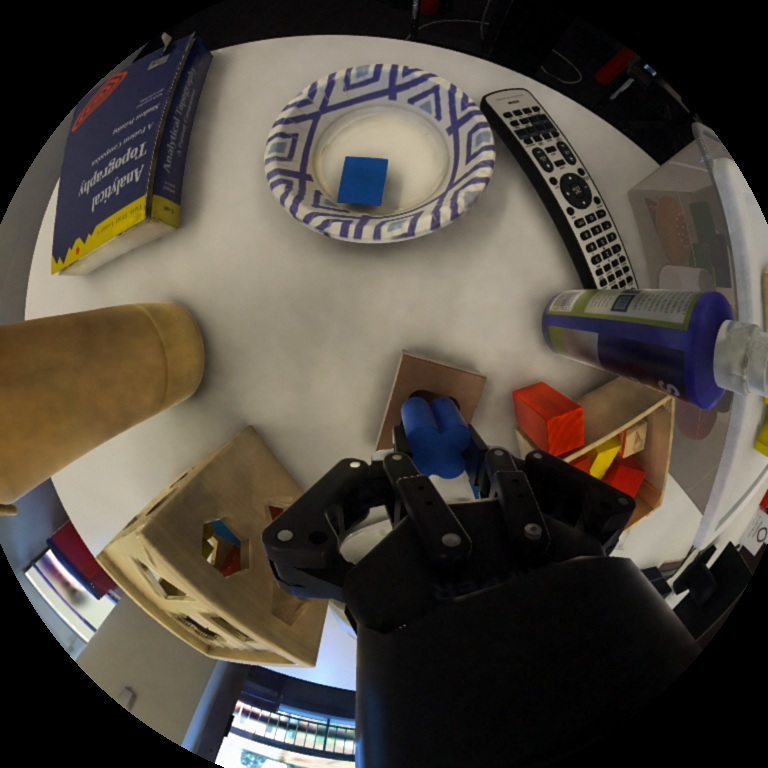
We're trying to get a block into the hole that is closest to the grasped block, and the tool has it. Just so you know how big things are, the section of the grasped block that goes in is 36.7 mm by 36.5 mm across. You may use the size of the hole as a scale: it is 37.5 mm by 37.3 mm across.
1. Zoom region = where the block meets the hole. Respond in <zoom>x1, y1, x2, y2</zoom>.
<zoom>350, 380, 480, 510</zoom>
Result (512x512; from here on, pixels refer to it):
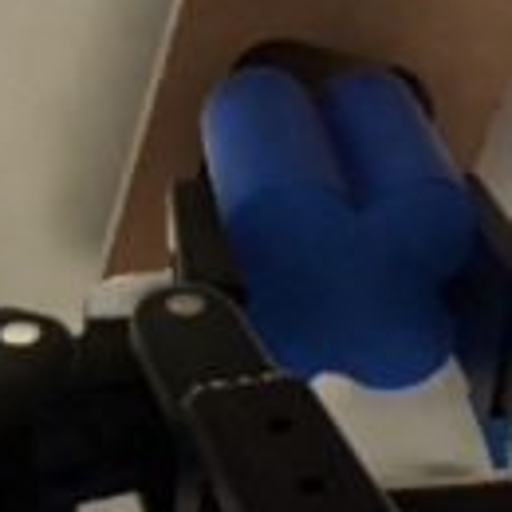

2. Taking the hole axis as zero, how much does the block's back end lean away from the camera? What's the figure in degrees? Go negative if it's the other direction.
6

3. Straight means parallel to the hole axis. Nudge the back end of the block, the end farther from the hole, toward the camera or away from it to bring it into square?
Toward the camera

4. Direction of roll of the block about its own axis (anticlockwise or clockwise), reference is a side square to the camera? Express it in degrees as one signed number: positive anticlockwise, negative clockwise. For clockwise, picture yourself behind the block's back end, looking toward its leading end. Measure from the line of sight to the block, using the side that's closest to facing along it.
-21

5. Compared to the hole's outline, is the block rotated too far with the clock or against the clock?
against

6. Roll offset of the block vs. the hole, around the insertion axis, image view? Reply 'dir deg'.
ccw 13

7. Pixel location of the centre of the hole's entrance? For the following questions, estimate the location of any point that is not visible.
(315, 153)

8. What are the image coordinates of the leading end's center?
(305, 164)

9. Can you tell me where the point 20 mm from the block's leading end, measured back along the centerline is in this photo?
(325, 225)

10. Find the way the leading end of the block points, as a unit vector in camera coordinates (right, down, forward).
[-0.02, -0.35, 0.94]

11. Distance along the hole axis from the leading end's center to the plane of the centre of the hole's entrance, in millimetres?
4 mm

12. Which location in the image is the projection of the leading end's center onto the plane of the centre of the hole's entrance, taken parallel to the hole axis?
(302, 154)
